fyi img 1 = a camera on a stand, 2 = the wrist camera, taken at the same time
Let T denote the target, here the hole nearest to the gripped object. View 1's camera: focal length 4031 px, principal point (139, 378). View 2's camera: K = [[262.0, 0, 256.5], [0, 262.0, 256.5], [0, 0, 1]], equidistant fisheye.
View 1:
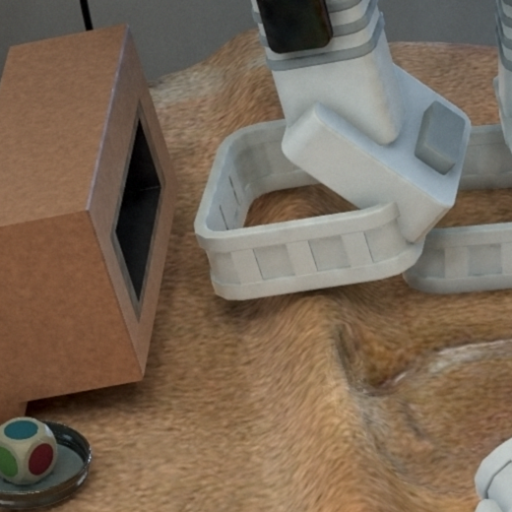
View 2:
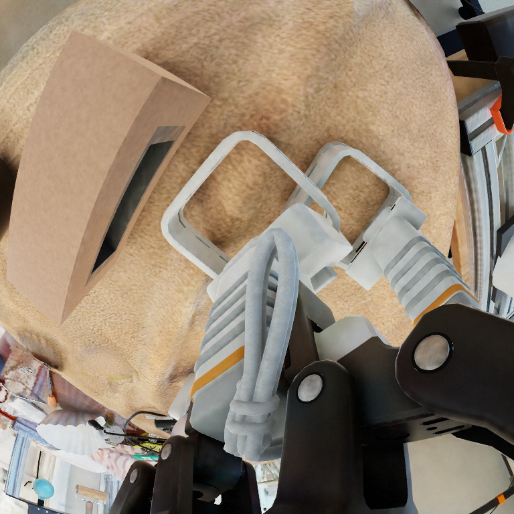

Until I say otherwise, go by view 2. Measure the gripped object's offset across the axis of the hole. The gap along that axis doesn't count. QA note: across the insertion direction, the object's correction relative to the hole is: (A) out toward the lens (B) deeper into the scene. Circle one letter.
A
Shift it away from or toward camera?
Toward
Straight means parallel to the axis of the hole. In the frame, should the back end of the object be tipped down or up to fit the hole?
up
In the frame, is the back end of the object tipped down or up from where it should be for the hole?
down
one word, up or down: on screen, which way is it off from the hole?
up
